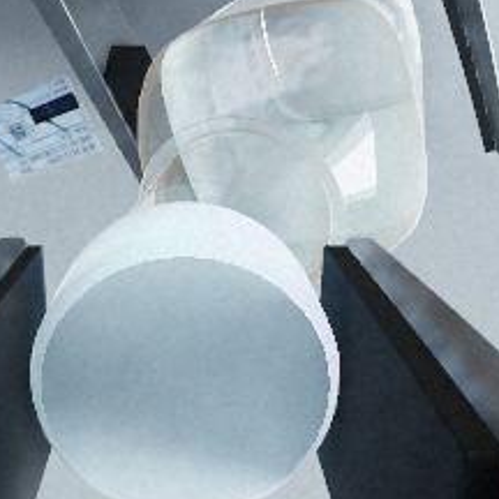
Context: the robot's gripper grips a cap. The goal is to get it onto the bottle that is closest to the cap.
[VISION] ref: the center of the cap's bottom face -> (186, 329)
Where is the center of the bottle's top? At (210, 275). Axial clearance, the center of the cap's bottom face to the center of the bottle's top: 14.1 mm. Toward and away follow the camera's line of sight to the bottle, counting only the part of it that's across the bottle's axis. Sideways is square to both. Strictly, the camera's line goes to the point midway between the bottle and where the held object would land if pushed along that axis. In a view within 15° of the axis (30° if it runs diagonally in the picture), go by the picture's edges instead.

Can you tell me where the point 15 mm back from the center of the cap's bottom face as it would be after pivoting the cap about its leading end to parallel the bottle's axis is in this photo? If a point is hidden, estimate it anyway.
(150, 398)

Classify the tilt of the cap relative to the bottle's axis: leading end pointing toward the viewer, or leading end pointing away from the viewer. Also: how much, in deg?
Away, 21°

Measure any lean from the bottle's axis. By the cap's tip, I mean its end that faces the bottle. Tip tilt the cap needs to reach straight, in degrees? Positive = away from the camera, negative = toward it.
-21°

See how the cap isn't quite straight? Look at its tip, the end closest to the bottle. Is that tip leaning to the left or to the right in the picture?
Left

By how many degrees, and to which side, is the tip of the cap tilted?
10° to the left

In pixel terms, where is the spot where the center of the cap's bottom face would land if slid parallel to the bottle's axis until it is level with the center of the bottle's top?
(212, 277)

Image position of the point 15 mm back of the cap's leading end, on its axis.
(185, 376)
